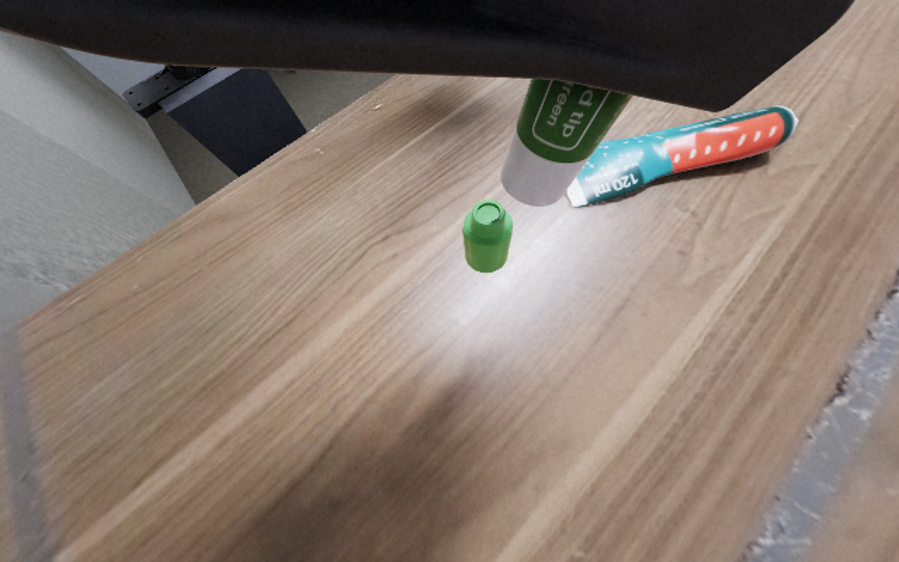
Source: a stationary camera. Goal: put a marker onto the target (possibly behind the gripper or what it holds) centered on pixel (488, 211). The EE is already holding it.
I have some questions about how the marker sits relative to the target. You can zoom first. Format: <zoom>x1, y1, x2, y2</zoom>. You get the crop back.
<zoom>440, 80, 620, 260</zoom>
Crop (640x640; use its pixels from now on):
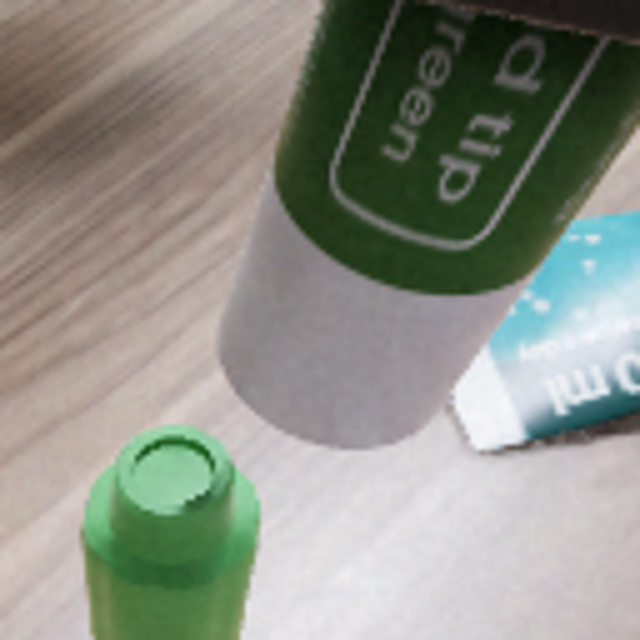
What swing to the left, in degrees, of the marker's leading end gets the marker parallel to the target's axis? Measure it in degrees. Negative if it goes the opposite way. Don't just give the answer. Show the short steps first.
Leading end at [330, 358]
10 mm back along its center line: [388, 242]
If it were straight, that would be at [360, 242]
The difference has a component of 28.2 px to the right
At about 16.47 px/mm, that's 28.2 / 16.47 = 1.7 mm
Its tail end leans asin(1.7 / 10) = 10° that way, so its leading end points to the left
Answer: -10
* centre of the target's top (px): [173, 469]
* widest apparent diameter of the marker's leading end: 238 px
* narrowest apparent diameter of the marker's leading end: 176 px
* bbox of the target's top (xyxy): [112, 420, 234, 520]
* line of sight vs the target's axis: 37°
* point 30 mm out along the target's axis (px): [190, 140]
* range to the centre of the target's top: 8.4 cm
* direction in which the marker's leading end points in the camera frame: [-0.07, 0.38, 0.92]
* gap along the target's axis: 12.5 mm
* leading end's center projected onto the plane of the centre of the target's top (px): [302, 465]
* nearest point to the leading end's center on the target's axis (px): [178, 364]
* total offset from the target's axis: 10.9 mm
